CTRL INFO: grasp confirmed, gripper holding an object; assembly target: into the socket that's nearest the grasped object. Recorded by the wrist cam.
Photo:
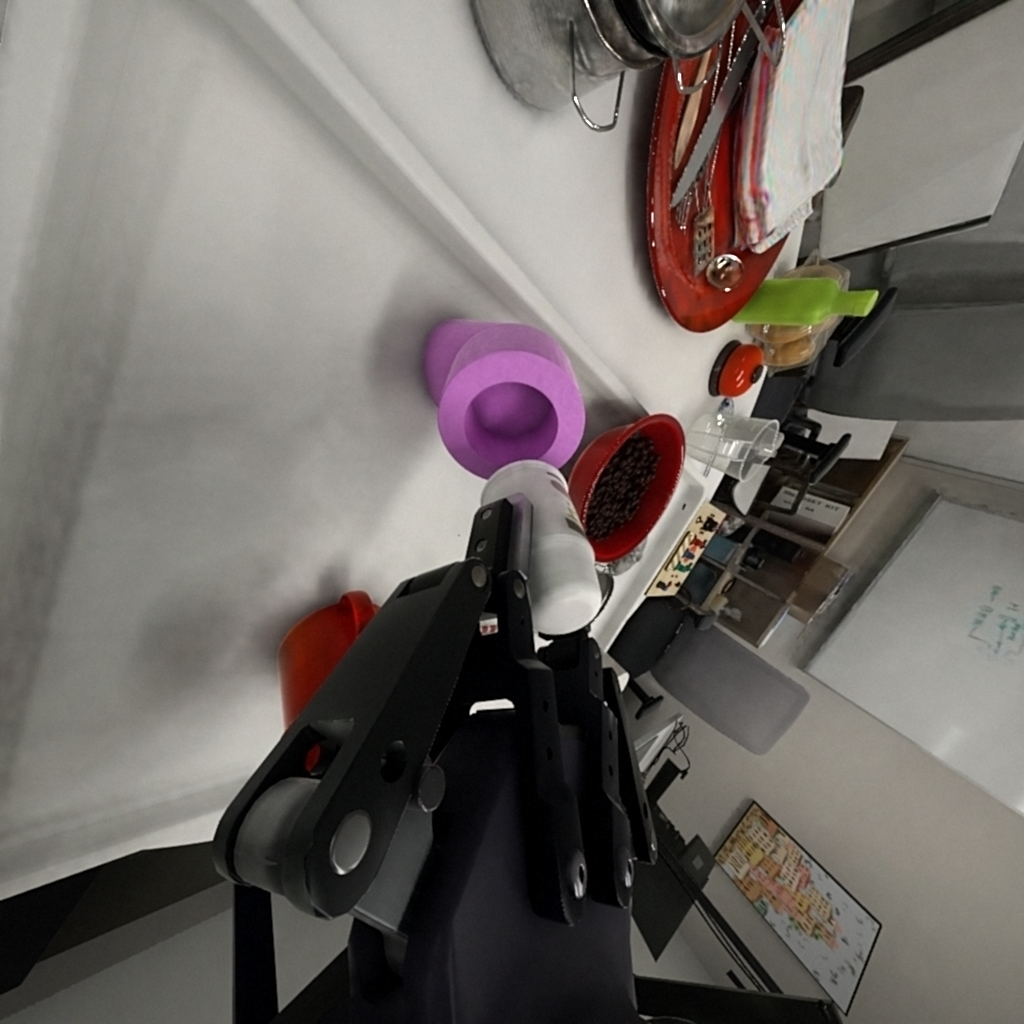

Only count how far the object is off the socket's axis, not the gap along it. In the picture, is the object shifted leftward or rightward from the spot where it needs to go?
It's shifted rightward.
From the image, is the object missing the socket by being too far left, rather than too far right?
No
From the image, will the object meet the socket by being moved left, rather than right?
Yes
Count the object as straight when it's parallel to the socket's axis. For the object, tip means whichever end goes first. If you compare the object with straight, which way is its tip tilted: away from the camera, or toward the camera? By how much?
Away from the camera, 7 degrees
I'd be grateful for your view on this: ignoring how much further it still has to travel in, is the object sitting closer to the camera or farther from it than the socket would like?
farther
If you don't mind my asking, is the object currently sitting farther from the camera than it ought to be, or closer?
farther
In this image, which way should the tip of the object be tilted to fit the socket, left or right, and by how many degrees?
Right, 11 degrees
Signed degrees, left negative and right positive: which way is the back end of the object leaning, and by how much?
+11°
